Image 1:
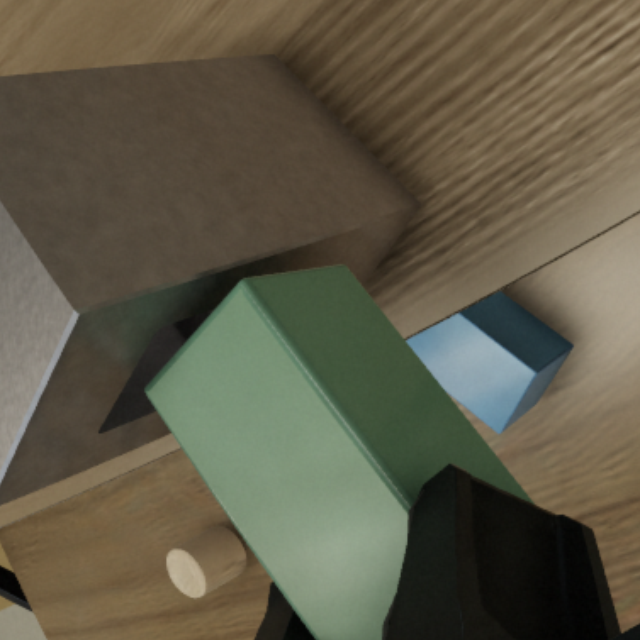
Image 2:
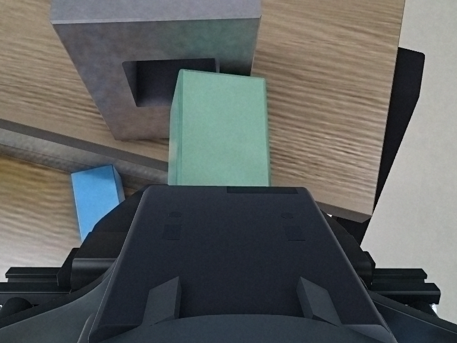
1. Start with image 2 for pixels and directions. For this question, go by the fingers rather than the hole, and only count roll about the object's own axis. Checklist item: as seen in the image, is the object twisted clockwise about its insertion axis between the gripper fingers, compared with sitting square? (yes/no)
Yes
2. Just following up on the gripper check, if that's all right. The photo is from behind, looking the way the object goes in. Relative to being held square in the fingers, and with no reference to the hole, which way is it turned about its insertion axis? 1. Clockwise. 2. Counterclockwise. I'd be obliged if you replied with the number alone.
1
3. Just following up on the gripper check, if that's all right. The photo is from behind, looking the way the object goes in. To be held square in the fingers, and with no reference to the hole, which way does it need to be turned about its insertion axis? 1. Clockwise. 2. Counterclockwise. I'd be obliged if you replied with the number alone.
2
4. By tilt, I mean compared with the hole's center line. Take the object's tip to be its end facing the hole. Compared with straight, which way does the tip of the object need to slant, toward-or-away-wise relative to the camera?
Toward the camera
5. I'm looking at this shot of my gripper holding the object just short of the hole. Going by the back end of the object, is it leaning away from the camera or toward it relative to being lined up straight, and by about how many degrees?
Toward the camera, 2°
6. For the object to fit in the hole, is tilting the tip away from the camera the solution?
No
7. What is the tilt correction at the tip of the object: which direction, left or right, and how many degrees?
Left, 3°
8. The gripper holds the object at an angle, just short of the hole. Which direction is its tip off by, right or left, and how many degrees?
Right, 3 degrees
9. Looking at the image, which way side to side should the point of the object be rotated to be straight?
Left
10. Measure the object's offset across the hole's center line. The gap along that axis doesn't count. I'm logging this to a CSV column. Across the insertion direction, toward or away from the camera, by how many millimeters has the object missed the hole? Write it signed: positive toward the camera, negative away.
-0.9
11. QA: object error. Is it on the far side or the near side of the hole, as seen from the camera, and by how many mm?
Far side, 0.9 mm
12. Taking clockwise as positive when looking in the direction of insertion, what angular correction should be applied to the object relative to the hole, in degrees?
-11°
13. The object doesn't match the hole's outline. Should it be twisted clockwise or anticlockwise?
anticlockwise
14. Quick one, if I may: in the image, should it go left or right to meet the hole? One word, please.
left
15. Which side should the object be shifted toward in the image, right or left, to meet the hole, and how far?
Left, 14.8 mm
